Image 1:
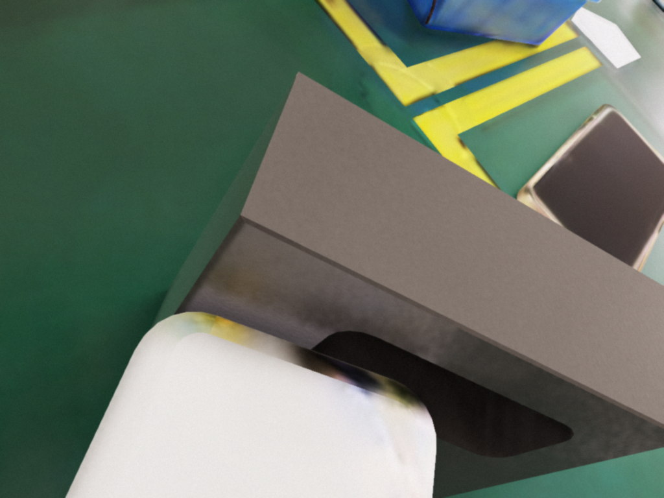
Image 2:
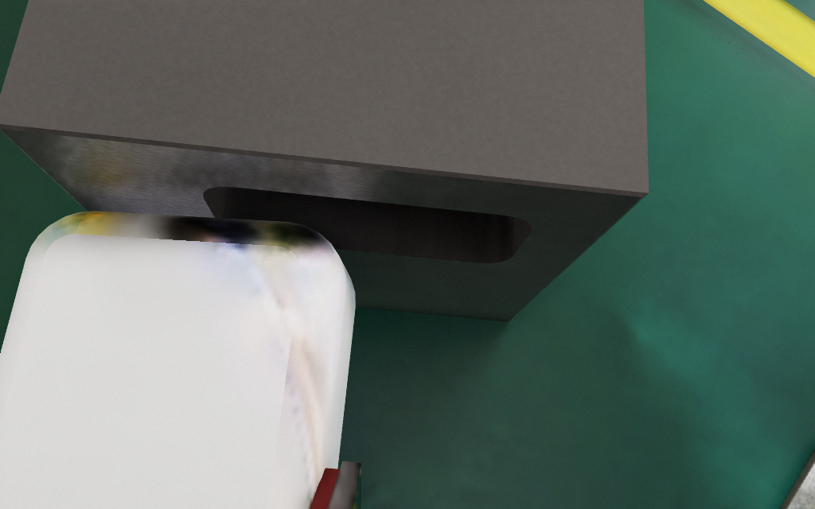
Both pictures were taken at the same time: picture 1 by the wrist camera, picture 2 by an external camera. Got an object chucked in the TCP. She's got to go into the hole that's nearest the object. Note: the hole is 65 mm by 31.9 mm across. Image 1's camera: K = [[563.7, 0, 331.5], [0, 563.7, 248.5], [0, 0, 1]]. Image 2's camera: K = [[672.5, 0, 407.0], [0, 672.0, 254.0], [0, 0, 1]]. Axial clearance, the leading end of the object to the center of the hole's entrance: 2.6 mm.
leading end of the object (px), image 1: (292,365)
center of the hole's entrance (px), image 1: (430,402)
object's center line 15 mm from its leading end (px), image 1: (275,430)
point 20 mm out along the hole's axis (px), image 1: (422,490)
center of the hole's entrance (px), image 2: (368,229)
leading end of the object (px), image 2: (209,232)
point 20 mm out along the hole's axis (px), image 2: (358,322)
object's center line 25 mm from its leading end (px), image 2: (187,348)
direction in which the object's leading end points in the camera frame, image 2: [0.08, -0.95, 0.30]
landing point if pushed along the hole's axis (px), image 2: (211,221)
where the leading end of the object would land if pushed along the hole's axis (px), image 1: (295,355)

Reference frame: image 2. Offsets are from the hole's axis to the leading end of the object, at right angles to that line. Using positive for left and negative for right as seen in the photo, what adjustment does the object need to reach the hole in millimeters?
-32.7 mm

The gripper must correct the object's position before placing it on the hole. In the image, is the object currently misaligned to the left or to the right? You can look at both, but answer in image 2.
To the left

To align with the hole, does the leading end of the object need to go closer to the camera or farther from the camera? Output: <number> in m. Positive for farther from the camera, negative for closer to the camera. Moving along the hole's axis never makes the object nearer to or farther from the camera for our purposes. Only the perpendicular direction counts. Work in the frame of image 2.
-0.0099

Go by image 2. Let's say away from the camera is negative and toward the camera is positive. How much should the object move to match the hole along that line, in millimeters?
+9.9 mm

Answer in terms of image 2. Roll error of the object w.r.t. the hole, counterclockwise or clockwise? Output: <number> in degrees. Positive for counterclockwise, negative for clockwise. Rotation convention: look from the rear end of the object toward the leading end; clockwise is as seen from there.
8

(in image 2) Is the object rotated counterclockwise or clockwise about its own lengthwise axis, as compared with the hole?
counterclockwise

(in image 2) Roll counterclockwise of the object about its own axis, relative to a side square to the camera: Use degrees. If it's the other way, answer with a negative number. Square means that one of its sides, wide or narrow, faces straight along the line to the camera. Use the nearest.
23
